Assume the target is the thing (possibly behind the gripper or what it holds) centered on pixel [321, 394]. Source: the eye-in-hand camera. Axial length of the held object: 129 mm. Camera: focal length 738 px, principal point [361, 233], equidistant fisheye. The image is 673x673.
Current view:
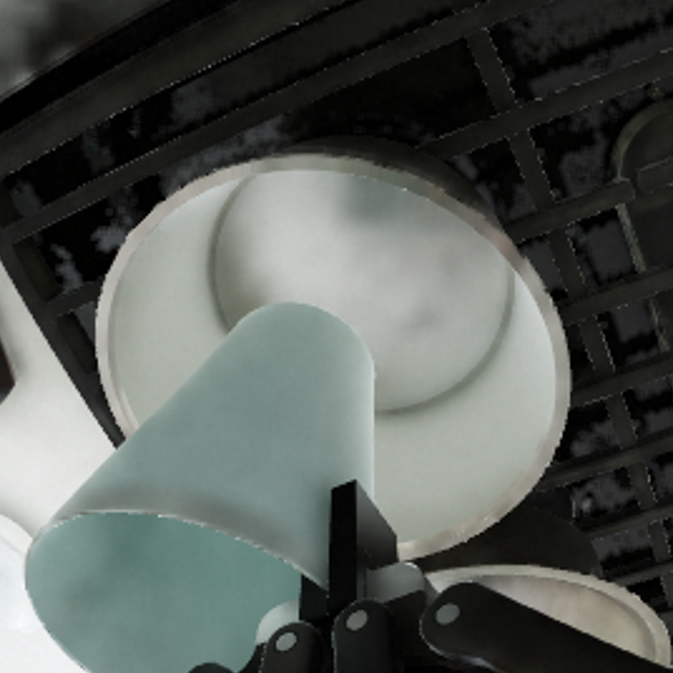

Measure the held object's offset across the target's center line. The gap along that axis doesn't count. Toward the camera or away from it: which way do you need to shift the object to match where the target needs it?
Away
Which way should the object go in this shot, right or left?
It should go right.
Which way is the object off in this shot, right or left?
It's off to the left.
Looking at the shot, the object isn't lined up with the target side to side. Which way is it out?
Left
